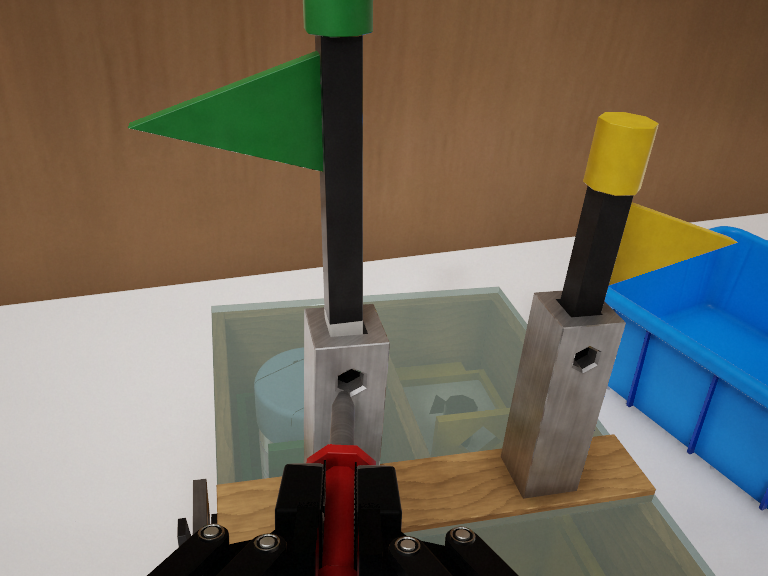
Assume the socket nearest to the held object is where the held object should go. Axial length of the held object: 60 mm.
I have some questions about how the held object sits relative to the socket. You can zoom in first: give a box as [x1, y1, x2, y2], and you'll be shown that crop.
[270, 340, 400, 470]
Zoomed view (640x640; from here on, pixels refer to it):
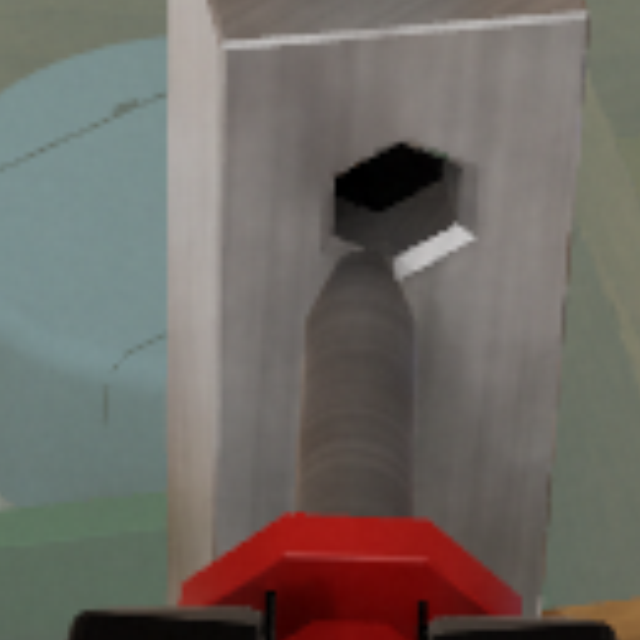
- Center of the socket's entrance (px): (399, 209)
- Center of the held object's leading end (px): (363, 270)
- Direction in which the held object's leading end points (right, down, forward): [-0.03, -0.51, 0.86]
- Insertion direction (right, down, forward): [-0.23, -0.50, 0.83]
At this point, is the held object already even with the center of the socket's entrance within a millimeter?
Yes
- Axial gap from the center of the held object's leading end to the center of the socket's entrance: 0.9 mm
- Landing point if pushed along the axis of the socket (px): (360, 260)
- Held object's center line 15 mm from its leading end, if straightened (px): (416, 458)
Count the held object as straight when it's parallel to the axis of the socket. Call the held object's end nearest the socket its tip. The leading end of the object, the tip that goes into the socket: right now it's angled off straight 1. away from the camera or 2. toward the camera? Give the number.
1
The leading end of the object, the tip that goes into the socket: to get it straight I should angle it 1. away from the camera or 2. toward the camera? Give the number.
2
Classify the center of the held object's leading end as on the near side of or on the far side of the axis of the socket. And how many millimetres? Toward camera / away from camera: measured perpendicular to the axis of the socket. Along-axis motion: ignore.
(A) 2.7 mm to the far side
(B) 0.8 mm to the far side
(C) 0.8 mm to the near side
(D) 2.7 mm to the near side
A
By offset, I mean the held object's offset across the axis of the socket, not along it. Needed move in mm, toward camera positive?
2.7 mm
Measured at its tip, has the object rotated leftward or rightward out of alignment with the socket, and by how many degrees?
Rightward, 12°
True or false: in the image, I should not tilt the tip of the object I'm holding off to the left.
False
